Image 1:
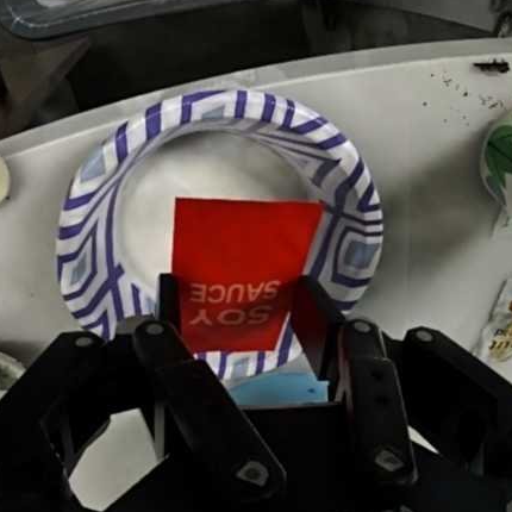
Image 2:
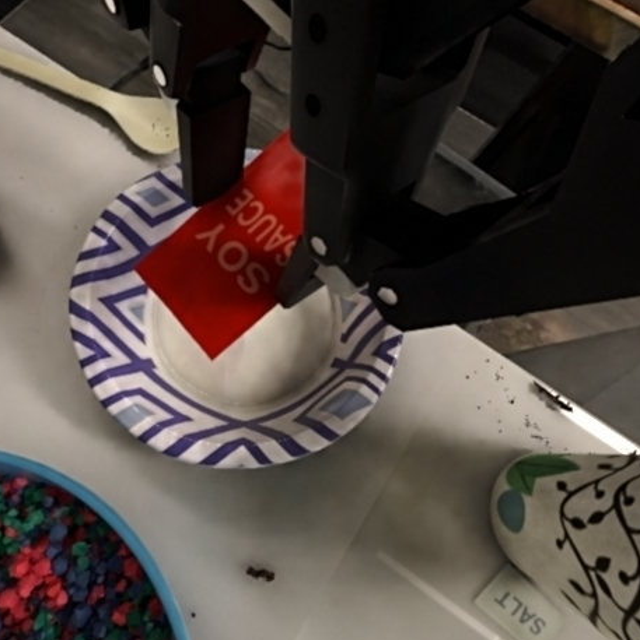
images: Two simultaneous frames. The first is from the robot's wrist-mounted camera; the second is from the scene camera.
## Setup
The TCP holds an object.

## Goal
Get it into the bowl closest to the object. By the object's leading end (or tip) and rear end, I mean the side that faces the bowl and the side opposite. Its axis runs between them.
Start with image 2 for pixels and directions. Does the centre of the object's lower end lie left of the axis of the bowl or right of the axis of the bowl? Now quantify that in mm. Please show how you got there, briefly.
Leading end at (260, 237), bowl at (244, 292)
Gap along the axis ≈ 34.2 mm
Pushed straight in, it lands at (259, 272)
Its miss has a component of 16.1 px right
Scale that way ≈ 2.24 px/mm
Offset = 16.1 / 2.24 = 7.2 mm
Answer: 7.2 mm right
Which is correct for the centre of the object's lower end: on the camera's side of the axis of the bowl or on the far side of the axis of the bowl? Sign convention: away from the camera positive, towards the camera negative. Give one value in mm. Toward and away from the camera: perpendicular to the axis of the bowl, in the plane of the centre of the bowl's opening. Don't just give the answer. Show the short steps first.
Image 2: leading end at (260, 237), bowl at (244, 292)
Image 1: leading end at (234, 289), bowl at (226, 263)
Let g be the gap along the axis, d the offset away from image 2's camera, and s the offset to the right in image 2
s ≈ 7.2 mm
In image 2 it looks 19.0 mm out along the axis: 0.31 g + 0.95 d - 0.07 s = 19.0
In image 1 it looks 9.7 mm out along the axis: 0.57 g - 0.66 d - 0.49 s = 9.7
Solving: g = 34.1 mm, d = 9.4 mm
Answer: 9.4
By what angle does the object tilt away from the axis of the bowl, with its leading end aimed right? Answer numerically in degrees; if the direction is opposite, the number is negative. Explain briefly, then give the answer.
Leading end at (260, 237)
10 mm back along its center line: (254, 228)
If it were straight, that would be at (260, 224)
The difference has a component of 6.5 px left
At about 3.01 px/mm, that's 6.5 / 3.01 = 2.2 mm
Its rear end leans asin(2.2 / 10) = 13° that way, so its leading end points right
Answer: 13
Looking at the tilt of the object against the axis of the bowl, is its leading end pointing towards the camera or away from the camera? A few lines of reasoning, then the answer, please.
Leading end at (260, 237)
10 mm back along its center line: (254, 228)
If it were straight, that would be at (260, 224)
The difference has a component of 3.6 px towards the camera
At about 2.74 px/mm, that's 3.6 / 2.74 = 1.3 mm
Its rear end leans asin(1.3 / 10) = 7° that way, so its leading end points away from the camera
Answer: away
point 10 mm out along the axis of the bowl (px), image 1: (230, 276)
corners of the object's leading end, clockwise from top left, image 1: (174, 195), (327, 200), (272, 350), (166, 352)
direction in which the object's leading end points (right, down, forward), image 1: [-0.04, -0.78, 0.63]
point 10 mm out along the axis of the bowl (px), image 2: (243, 285)
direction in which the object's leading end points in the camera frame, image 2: [0.16, 0.08, 0.98]
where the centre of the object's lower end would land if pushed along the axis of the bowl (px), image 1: (221, 241)
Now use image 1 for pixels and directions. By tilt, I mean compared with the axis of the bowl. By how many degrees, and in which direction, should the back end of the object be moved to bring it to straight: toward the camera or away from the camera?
14°, toward the camera
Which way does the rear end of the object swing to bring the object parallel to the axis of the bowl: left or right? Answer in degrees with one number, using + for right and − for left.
6
